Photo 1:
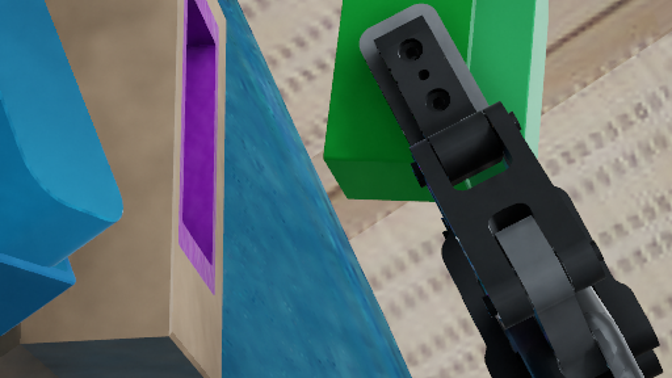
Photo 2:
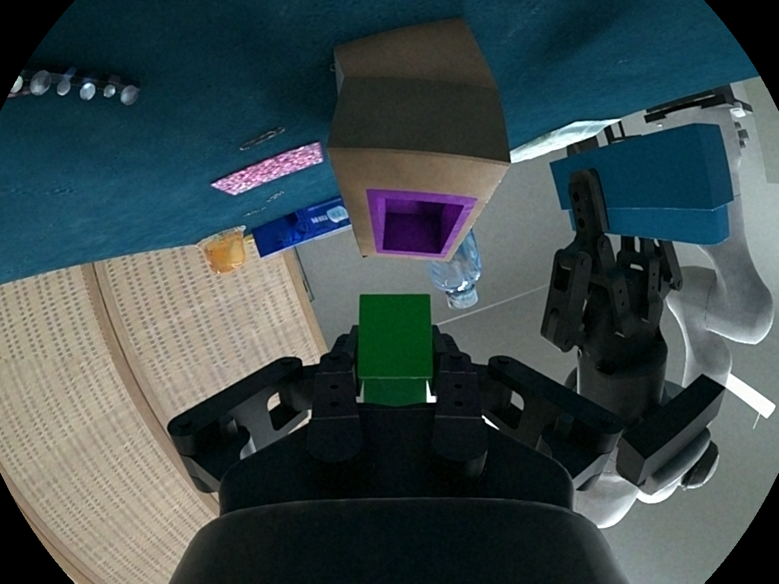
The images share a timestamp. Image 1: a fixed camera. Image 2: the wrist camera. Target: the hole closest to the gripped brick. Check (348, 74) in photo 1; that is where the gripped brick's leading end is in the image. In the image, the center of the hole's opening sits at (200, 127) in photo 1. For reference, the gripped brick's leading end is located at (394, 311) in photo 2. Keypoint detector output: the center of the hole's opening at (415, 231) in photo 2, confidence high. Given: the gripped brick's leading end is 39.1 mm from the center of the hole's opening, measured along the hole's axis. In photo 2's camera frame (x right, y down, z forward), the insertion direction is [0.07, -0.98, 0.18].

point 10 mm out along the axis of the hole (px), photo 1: (236, 125)
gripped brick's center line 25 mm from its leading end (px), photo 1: (438, 75)
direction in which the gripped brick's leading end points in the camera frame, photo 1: [-0.97, -0.03, 0.24]
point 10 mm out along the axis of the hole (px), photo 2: (414, 250)
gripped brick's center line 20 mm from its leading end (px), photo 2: (394, 348)
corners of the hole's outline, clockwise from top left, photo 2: (376, 197), (464, 205), (440, 254), (382, 249)
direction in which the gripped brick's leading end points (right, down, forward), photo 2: [0.00, -0.95, 0.30]
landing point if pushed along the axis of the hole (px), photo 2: (399, 241)
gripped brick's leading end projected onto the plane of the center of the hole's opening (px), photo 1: (207, 84)
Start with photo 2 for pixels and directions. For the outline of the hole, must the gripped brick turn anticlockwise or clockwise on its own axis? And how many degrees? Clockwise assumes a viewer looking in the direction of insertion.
clockwise, 1°
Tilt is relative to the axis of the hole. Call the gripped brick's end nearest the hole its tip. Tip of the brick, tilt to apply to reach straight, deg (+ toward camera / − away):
7°
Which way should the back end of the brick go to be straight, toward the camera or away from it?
Away from the camera, by 7°.
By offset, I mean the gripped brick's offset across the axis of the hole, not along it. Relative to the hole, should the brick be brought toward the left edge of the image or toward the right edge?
It should be brought toward the right edge.
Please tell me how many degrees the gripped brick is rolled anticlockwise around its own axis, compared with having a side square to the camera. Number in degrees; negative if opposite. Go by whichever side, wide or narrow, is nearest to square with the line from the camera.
0
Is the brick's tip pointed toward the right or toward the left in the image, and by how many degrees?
Toward the left, 5°
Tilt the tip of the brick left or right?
Right
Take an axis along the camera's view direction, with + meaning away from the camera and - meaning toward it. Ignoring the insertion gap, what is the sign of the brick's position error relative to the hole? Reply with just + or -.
+
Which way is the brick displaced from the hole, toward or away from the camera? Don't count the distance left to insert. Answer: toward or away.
away
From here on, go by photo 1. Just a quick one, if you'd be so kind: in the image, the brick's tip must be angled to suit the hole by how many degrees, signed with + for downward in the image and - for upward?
+5°
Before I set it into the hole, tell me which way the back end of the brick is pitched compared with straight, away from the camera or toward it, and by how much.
Toward the camera by 7°
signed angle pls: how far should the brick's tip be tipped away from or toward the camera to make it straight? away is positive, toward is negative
-7°
